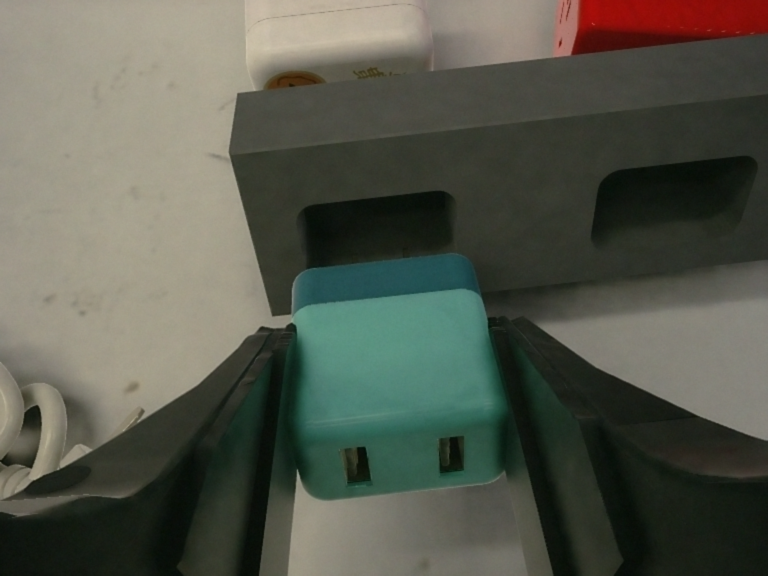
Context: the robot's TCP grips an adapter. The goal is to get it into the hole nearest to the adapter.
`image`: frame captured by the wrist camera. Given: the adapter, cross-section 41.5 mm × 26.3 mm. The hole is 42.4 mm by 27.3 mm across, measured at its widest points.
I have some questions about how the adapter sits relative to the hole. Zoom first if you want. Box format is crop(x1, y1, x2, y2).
crop(130, 50, 570, 490)
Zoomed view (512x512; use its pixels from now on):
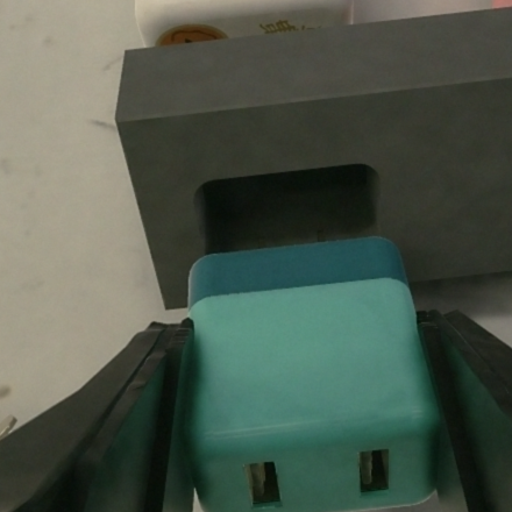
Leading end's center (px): (291, 239)
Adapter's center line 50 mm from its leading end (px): (311, 422)
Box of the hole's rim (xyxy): [189, 161, 381, 273]
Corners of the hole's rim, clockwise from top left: (189, 182), (380, 161), (381, 253), (208, 273)
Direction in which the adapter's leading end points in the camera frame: [-0.07, -0.67, 0.74]
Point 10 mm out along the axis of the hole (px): (293, 247)
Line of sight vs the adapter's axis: 39°
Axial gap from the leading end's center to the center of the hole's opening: 12.1 mm
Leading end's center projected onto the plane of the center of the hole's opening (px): (287, 205)
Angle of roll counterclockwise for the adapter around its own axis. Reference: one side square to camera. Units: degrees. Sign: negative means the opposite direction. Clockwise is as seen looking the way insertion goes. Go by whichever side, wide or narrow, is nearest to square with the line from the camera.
0
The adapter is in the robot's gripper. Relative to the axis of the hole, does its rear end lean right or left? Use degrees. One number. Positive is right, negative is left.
-1
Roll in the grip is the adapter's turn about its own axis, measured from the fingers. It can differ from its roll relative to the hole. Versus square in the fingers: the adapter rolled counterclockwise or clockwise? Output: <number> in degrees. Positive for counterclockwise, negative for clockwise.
2
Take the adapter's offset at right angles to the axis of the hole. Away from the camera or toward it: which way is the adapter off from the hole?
toward
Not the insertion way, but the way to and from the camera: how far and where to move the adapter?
4.2 mm farther from the camera
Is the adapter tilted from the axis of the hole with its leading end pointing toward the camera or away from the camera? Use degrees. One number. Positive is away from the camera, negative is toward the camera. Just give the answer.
0
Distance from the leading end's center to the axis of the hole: 4.2 mm
